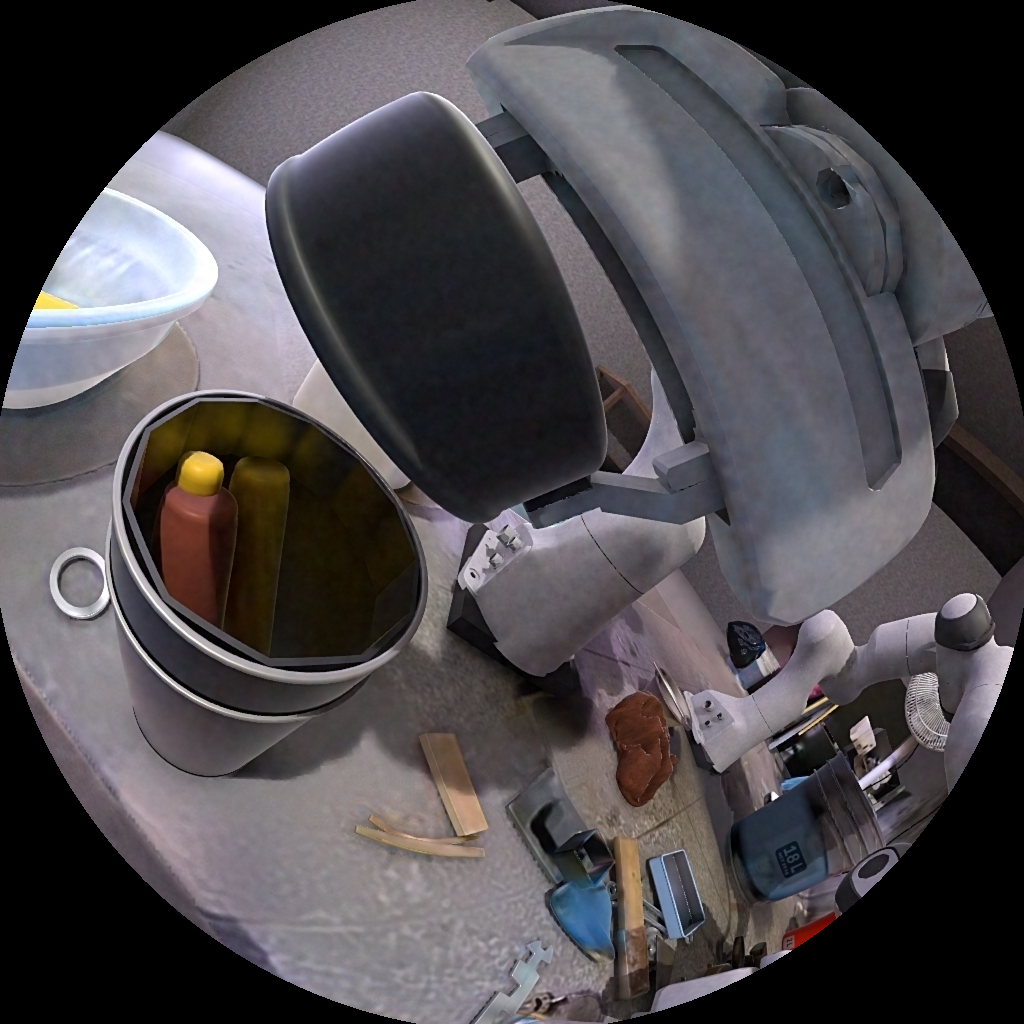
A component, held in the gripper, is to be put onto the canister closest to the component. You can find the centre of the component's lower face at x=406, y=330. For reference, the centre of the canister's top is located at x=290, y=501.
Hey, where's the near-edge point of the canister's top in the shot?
x=218, y=659

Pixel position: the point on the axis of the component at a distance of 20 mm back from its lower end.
x=498, y=284

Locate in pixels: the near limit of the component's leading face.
x=337, y=393

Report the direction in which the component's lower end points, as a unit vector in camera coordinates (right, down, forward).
[-0.91, 0.38, 0.17]

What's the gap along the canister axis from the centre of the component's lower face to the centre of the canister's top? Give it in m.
0.0423 m

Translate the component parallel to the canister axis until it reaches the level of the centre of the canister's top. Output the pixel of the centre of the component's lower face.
x=300, y=473

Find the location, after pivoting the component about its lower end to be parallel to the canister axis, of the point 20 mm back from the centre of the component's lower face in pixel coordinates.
x=477, y=257

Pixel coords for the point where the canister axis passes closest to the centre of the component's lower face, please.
x=406, y=341

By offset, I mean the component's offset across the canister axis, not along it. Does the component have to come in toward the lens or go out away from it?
in

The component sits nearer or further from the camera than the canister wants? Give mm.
Further, 11.0 mm.

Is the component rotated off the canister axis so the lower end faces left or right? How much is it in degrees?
left, 20.0 degrees

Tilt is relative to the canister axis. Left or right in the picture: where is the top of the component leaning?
Right
